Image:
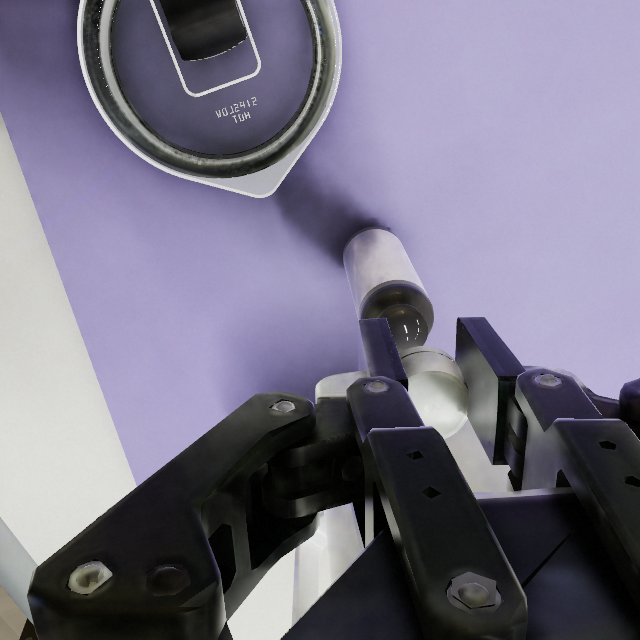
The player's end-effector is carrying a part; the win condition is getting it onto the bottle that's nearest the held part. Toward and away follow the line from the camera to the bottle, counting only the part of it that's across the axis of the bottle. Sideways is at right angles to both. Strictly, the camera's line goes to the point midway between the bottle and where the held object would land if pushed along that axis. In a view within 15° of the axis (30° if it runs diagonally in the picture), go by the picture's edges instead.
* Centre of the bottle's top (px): [402, 333]
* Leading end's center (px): [420, 381]
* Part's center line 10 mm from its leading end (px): [427, 401]
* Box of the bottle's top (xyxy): [376, 310, 428, 356]
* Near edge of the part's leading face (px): [407, 348]
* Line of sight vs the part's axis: 31°
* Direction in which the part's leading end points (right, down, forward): [-0.04, -0.40, 0.92]
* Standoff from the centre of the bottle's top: 30 mm
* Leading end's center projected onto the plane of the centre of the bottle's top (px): [400, 329]

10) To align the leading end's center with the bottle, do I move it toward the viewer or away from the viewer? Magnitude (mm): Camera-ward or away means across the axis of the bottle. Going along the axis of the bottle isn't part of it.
Away, 2 mm

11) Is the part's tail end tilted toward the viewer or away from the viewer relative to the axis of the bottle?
Toward

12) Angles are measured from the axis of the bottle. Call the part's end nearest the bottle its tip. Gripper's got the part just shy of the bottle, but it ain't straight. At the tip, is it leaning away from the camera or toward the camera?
Away
